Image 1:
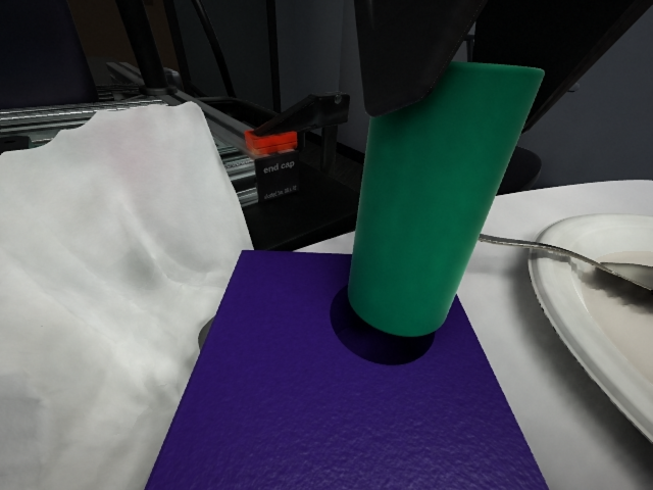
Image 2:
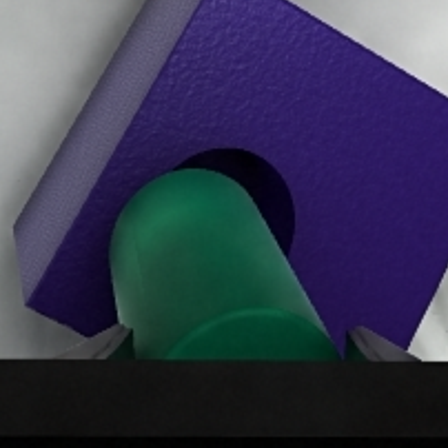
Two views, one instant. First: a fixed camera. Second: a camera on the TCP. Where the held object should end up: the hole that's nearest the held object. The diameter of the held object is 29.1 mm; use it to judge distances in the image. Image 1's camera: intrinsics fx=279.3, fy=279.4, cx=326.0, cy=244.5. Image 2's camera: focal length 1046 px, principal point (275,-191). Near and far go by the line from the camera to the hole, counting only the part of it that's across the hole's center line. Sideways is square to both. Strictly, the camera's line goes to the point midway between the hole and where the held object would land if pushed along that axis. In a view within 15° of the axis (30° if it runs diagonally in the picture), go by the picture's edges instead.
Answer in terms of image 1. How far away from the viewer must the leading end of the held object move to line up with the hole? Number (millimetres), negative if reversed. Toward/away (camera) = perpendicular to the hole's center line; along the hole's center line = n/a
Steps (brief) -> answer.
Image 1: leading end at (395,298), hole at (381,315)
Image 2: leading end at (187,245), hole at (220,228)
Let g be the gap along the axis, d the offset away from image 1's camera, and s the offset to the right in image 1
s ≈ 2.6 mm
In image 1 it looks 5.9 mm out along the axis: 0.65 g + 0.76 d - 0.02 s = 5.9
In image 2 it looks -6.6 mm across the axis (right is positive): -1.0 d - 0.02 s = -6.6
Solving: g = 1.5 mm, d = 6.5 mm
=> -6.5
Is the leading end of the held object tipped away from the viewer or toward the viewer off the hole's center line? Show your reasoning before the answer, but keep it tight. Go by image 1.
Leading end at (395,298)
50 mm back along its center line: (442,114)
If it were straight, that would be at (446,118)
The difference has a component of 5.4 px away from the viewer
At about 1.12 px/mm, that's 5.4 / 1.12 = 4.8 mm
Its back end leans asin(4.8 / 50) = 6° that way, so its leading end points toward the viewer
=> Toward
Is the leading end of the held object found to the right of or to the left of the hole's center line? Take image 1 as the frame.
Right
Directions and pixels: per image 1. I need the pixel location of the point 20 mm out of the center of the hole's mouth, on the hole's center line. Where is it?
(394,262)
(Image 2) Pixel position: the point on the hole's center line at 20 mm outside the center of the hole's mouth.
(247,263)
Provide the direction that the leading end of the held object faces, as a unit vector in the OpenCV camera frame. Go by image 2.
[-0.22, 0.01, 0.98]
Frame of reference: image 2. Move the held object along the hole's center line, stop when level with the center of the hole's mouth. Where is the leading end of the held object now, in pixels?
(185,242)
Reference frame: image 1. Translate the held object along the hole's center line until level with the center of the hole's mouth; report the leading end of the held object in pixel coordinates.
(394,301)
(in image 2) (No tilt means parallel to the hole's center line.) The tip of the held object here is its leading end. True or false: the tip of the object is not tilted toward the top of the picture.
False
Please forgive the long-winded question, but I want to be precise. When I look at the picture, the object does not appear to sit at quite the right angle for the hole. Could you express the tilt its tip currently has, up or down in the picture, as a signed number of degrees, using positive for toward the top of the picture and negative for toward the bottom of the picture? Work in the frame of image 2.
+4°
